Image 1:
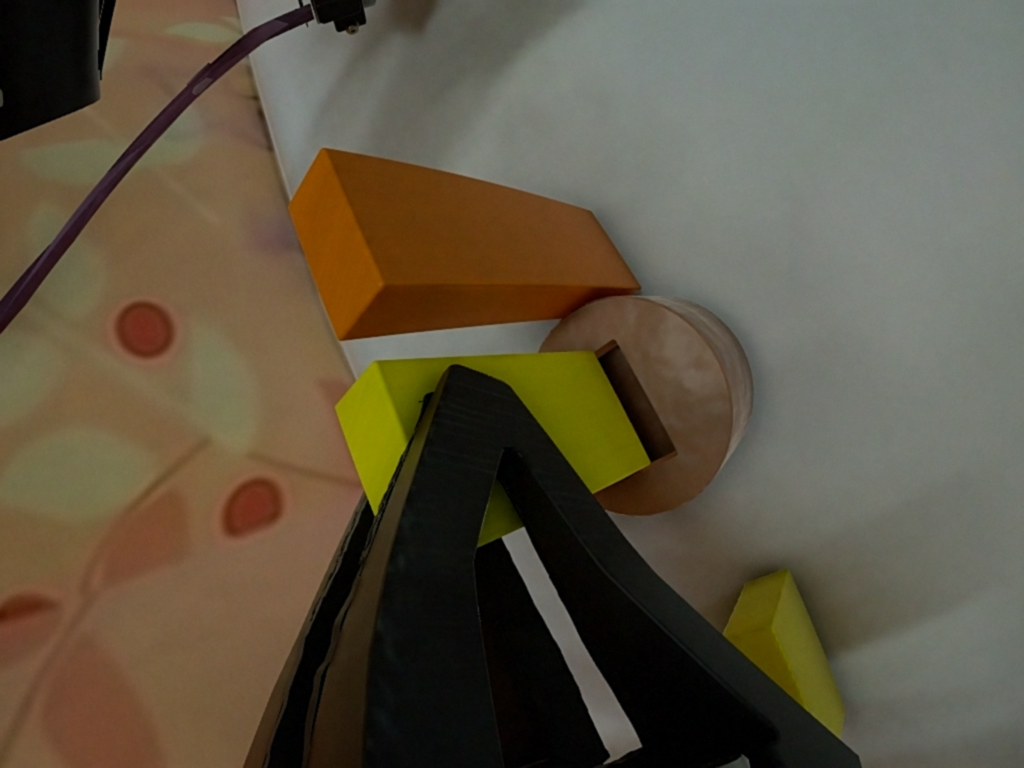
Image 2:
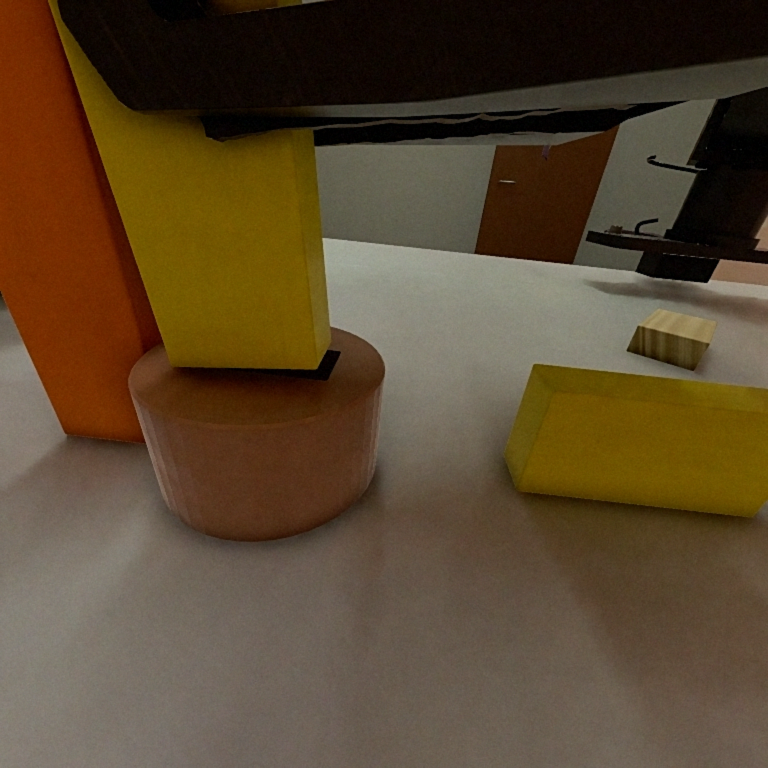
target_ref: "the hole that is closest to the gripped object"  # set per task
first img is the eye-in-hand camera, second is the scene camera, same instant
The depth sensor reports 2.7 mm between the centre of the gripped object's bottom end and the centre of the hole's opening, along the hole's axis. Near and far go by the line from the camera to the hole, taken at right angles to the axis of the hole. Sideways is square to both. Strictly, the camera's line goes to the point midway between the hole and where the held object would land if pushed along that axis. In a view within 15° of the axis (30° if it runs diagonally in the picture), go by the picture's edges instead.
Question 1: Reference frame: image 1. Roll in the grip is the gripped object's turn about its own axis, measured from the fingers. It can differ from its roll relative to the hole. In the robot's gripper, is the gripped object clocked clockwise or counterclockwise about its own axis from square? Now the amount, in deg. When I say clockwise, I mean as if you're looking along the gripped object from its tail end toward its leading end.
clockwise, 6°
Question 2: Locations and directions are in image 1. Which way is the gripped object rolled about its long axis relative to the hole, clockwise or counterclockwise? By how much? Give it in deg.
counterclockwise, 1°
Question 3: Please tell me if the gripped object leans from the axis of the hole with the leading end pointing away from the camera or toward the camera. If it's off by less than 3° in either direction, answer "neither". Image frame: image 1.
neither
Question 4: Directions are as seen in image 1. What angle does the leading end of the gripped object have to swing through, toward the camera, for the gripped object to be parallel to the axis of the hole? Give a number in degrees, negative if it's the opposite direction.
-1
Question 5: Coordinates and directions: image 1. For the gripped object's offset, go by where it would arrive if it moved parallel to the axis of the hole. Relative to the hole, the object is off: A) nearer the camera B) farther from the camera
B
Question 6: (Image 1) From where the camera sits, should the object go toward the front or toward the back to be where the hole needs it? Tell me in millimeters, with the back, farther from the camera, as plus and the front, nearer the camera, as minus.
-5 mm
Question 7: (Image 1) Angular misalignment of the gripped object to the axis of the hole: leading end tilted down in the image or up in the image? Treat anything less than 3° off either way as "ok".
down
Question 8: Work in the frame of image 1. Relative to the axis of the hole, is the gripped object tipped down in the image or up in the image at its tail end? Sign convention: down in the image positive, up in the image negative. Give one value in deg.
-5
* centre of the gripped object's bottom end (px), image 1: (599, 419)
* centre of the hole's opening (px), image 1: (620, 411)
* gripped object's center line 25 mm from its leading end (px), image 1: (533, 437)
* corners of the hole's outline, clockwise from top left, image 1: (566, 371), (614, 338), (678, 454), (625, 480)
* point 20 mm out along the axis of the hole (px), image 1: (578, 431)
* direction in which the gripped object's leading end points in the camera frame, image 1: [0.64, -0.07, 0.76]
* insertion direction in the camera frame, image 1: [0.60, -0.15, 0.78]
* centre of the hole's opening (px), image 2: (269, 357)
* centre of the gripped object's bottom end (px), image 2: (257, 354)
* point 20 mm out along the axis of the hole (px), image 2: (262, 265)
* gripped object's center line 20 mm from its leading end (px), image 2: (237, 254)
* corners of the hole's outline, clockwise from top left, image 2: (184, 364), (221, 337), (341, 351), (327, 381)
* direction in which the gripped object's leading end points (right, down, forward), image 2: [0.01, 0.88, 0.48]
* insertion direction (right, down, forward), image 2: [-0.09, 0.87, 0.48]
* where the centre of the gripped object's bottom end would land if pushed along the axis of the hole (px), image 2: (258, 365)
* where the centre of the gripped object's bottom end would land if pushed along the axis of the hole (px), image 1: (604, 417)
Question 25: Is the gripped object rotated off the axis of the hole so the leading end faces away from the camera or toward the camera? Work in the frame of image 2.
toward
